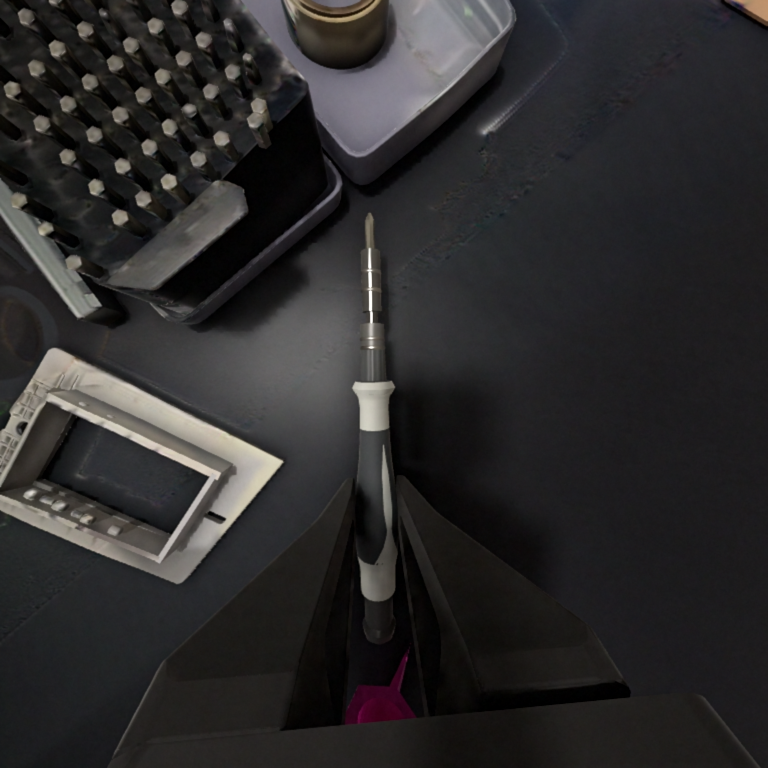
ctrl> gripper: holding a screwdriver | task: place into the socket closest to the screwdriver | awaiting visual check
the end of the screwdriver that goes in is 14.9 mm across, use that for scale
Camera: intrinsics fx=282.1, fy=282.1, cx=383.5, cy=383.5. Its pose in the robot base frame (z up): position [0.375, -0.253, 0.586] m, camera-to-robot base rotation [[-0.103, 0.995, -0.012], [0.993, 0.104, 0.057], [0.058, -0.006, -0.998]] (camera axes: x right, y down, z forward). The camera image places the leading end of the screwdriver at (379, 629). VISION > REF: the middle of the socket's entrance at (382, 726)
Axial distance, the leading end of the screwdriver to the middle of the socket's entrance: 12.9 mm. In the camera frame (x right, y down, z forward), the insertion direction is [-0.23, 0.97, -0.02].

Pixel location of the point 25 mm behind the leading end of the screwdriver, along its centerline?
(377, 571)
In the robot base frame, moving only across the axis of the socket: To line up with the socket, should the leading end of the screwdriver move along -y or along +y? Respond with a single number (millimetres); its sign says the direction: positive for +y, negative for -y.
3.3
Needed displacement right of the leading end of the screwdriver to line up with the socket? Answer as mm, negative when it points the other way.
9.0
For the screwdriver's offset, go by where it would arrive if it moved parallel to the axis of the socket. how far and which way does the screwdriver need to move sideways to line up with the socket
9.0 mm right
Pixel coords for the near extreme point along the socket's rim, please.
(376, 758)
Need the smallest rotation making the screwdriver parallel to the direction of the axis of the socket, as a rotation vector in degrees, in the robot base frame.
[-1, -5, -15]
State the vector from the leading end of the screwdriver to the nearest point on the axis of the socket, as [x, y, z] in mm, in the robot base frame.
[0.4, 3.3, 21.7]
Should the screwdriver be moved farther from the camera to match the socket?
No
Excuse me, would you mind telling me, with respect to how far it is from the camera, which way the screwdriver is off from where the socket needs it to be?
Too far from the camera
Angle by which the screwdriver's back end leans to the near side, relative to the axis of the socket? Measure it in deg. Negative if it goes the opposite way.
9
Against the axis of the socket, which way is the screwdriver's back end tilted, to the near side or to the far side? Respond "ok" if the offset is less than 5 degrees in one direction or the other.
Near side
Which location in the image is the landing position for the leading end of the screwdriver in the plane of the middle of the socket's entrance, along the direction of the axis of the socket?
(372, 660)
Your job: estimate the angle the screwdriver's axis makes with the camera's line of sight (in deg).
44 degrees
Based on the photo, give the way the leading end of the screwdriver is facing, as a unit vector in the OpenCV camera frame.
[0.02, 1.00, 0.08]
